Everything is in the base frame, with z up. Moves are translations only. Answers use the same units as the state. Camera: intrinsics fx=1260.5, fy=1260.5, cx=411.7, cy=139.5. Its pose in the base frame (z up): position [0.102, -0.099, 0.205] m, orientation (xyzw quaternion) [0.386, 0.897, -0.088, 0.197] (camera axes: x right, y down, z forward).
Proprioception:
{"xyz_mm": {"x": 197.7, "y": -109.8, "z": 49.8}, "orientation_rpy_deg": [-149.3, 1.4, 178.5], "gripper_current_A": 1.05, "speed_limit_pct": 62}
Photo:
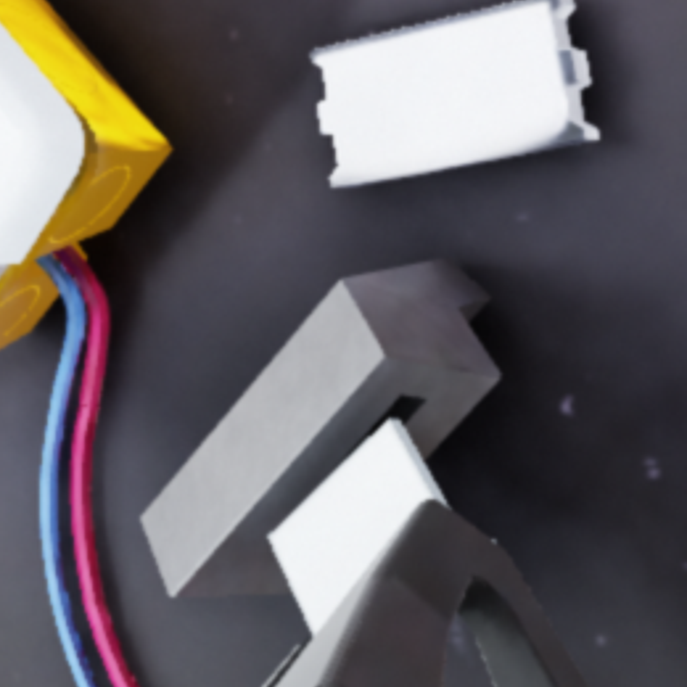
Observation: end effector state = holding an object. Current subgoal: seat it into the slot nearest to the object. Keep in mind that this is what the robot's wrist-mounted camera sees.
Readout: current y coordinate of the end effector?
-109.8
